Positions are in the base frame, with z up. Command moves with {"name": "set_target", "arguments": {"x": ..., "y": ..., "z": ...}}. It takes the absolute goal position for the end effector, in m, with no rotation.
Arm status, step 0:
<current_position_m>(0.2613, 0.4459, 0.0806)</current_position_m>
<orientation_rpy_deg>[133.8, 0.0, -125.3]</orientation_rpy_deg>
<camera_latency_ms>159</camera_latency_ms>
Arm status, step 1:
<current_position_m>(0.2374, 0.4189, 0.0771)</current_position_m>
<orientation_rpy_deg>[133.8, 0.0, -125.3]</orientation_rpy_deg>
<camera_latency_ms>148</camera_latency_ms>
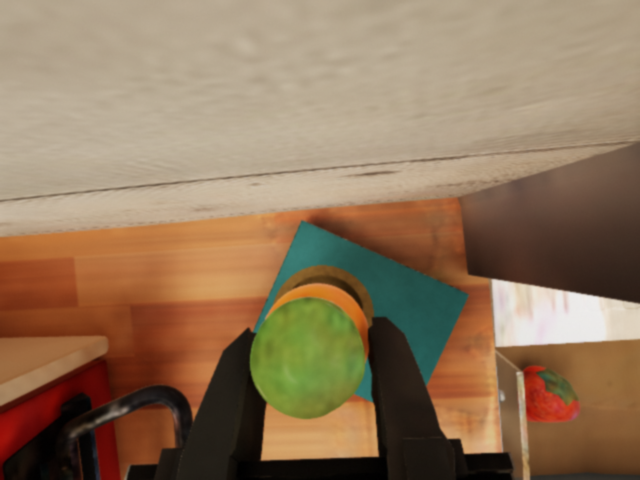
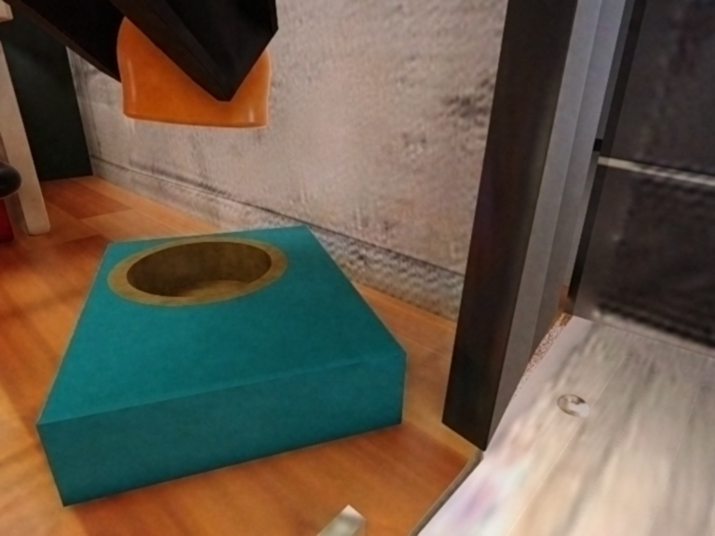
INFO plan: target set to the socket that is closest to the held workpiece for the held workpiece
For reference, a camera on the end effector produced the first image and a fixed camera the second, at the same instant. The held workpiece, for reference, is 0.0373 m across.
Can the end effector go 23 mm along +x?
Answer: {"name": "set_target", "arguments": {"x": 0.2604, "y": 0.4189, "z": 0.0771}}
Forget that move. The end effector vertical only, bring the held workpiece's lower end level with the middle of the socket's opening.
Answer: {"name": "set_target", "arguments": {"x": 0.2374, "y": 0.4189, "z": 0.0354}}
